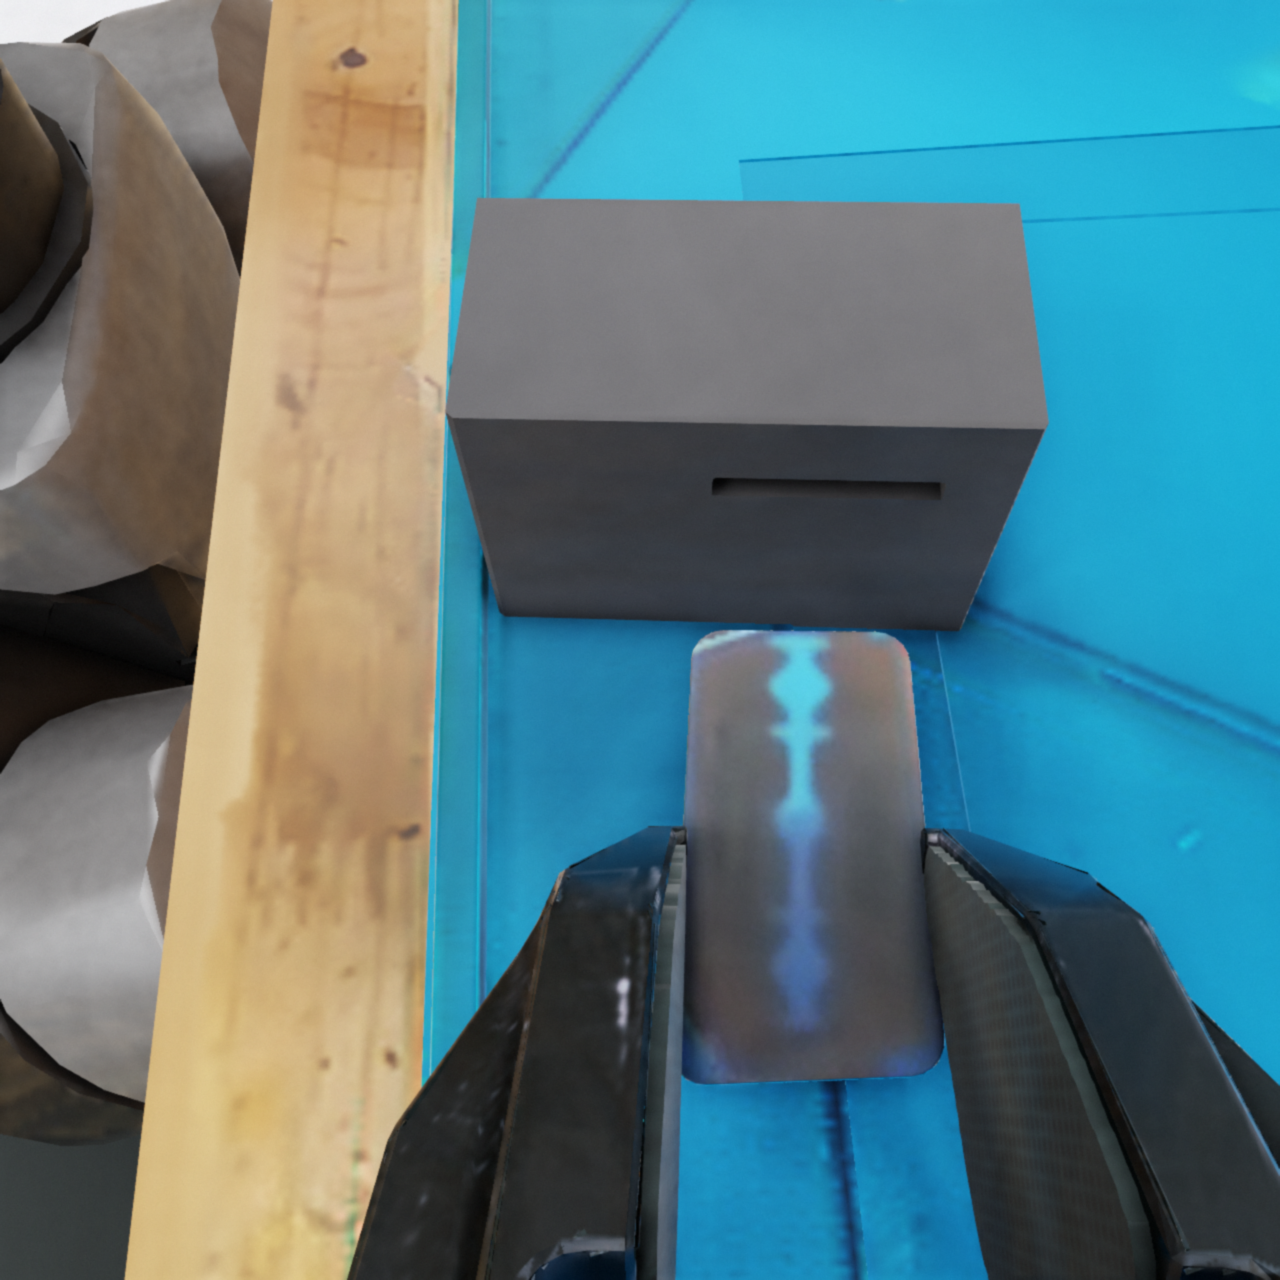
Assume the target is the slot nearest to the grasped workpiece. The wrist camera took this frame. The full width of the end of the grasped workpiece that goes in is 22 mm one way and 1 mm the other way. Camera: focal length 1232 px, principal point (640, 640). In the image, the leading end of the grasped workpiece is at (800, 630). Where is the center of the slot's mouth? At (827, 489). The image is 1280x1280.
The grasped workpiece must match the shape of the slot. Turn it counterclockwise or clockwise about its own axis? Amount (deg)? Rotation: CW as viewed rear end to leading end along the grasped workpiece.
Clockwise, 1°
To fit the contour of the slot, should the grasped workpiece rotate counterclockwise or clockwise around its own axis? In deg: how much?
Clockwise, 1°
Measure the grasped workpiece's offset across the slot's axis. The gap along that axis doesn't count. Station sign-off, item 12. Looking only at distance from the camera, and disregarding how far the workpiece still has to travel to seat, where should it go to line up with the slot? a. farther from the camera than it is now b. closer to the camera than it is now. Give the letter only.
a
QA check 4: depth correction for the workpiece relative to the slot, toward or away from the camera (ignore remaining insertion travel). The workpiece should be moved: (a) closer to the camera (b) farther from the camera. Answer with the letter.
b
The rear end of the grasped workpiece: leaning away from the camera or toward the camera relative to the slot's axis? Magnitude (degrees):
Away, 6°
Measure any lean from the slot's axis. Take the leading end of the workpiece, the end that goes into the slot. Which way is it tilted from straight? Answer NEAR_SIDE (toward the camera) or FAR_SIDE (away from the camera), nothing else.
NEAR_SIDE
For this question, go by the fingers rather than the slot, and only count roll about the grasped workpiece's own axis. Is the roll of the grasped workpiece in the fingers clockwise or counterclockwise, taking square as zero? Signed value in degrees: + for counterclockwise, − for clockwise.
0
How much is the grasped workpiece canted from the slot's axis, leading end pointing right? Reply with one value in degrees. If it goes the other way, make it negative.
1
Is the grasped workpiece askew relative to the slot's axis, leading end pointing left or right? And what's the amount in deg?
Right, 1°
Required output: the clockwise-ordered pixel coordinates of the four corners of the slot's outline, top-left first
(712, 477), (947, 482), (941, 500), (711, 495)
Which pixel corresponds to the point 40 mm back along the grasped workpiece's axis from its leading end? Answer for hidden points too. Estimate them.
(802, 1075)
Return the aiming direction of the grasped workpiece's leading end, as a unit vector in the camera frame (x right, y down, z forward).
[0.04, -0.93, 0.37]
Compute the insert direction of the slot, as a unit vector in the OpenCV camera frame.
[0.05, -0.89, 0.46]
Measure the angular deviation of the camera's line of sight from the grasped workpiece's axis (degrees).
68°
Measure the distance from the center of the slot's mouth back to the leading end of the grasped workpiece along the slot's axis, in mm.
18.8 mm
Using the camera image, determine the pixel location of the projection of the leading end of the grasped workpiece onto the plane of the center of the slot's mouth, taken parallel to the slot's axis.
(797, 468)
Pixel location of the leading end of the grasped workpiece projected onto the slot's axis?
(832, 648)
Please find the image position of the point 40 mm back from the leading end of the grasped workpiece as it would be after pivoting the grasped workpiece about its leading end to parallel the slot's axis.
(807, 1070)
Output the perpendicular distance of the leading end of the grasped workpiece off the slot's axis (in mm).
4.9 mm
